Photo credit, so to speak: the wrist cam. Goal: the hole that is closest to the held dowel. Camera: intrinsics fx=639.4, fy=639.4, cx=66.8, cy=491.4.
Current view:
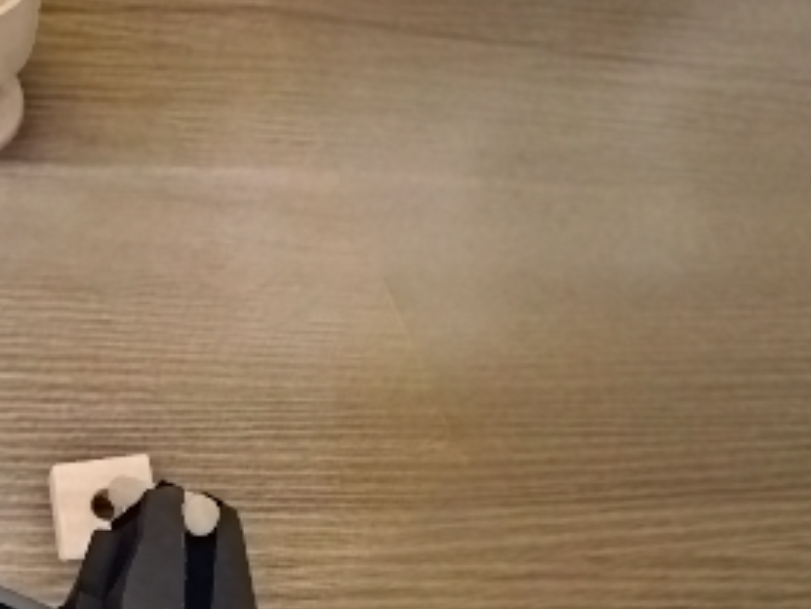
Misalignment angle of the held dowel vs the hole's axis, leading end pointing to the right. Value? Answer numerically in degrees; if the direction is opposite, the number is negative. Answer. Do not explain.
-9.7
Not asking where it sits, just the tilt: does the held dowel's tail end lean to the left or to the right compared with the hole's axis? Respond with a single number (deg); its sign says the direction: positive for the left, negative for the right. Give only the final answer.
-9.7
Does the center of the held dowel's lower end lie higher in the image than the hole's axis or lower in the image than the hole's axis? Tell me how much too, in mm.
4 mm higher
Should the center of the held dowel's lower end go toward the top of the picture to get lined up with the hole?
no
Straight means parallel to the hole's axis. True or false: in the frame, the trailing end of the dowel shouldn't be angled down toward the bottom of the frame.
True
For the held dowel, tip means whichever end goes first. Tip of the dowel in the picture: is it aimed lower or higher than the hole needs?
higher
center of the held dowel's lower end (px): [122, 490]
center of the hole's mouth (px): [107, 504]
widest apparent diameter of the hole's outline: 33 px
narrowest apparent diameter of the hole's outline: 32 px
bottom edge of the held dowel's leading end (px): [120, 505]
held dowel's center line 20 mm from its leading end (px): [148, 498]
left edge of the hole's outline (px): [91, 503]
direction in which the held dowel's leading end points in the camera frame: [-0.28, -0.10, 0.96]
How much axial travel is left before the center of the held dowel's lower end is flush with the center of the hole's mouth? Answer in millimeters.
Unclear from nearly end-on: roughly 0 to 14 mm. A look from the side would settle it.
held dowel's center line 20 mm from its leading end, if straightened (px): [136, 478]
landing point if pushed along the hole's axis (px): [119, 492]
